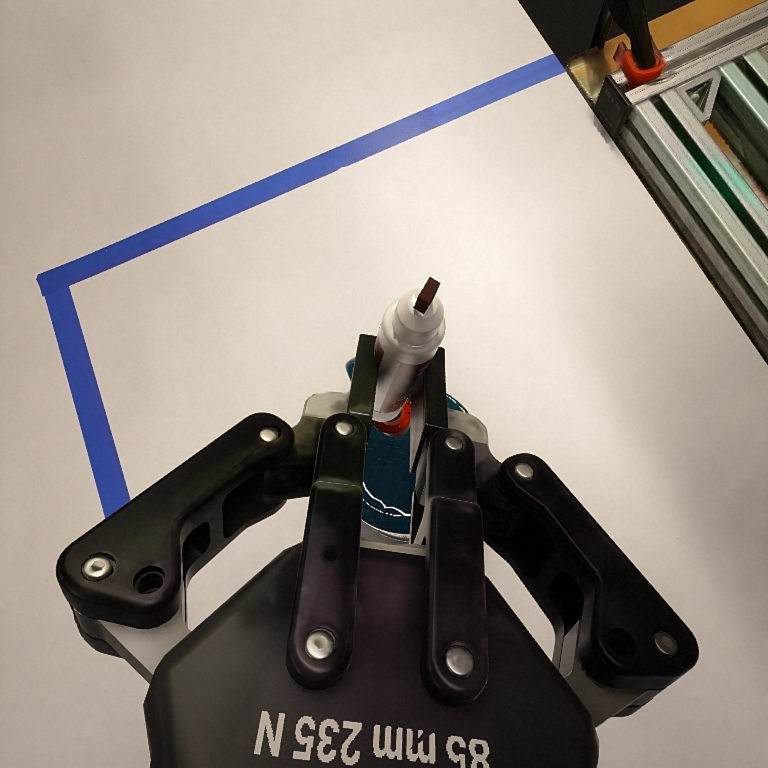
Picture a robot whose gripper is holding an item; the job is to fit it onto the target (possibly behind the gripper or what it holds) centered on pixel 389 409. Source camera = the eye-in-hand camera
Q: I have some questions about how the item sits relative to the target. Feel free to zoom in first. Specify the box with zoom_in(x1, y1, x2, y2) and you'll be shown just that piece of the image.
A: zoom_in(340, 340, 440, 440)
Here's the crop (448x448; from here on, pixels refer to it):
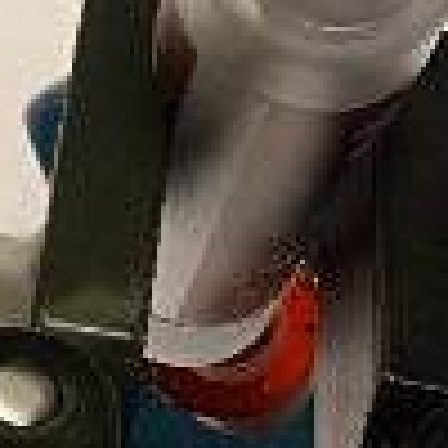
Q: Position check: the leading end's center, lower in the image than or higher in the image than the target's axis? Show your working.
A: Leading end at (185, 271), target at (222, 309)
Gap along the axis ≈ 2.1 mm
Pushed straight on, it lands at (187, 277)
Its miss has a component of 33.0 px up in the image
Scale that way ≈ 10.38 px/mm
Offset = 33.0 / 10.38 = 3.2 mm
=> higher
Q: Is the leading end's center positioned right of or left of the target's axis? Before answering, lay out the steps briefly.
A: Leading end at (185, 271), target at (222, 309)
Gap along the axis ≈ 2.1 mm
Pushed straight on, it lands at (187, 277)
Its miss has a component of 35.0 px left
Scale that way ≈ 10.61 px/mm
Offset = 35.0 / 10.61 = 3.3 mm
=> left
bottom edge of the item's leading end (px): (185, 367)
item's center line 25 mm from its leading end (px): (214, 204)
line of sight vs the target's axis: 14°
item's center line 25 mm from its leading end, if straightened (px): (154, 200)
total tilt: 12°
